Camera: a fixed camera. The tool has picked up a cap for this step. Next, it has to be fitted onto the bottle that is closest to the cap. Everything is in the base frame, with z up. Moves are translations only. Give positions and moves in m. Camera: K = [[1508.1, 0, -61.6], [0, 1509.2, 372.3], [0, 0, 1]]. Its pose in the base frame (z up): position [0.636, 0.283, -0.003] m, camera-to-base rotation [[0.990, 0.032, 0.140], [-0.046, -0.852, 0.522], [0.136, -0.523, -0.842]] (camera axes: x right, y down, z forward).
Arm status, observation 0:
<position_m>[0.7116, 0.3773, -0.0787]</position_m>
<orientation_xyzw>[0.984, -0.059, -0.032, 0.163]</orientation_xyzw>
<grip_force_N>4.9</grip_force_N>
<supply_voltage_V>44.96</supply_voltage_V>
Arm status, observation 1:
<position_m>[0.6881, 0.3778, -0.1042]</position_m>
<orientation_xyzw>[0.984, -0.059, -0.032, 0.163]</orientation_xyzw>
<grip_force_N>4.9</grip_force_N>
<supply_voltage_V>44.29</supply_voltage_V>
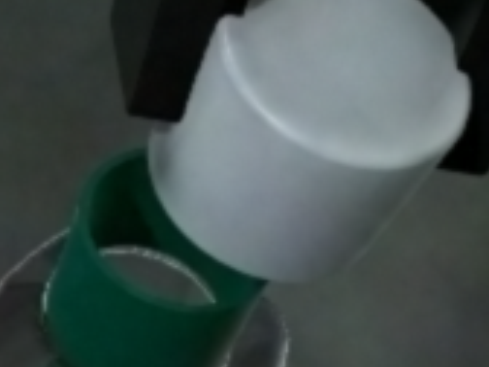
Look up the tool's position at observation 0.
[0.7116, 0.3773, -0.0787]

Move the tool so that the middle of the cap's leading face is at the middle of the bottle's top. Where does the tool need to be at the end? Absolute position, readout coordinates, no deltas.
[0.6814, 0.3765, -0.1105]

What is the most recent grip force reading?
4.9 N

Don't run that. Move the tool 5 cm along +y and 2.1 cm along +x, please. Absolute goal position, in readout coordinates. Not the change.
[0.7091, 0.4278, -0.1042]
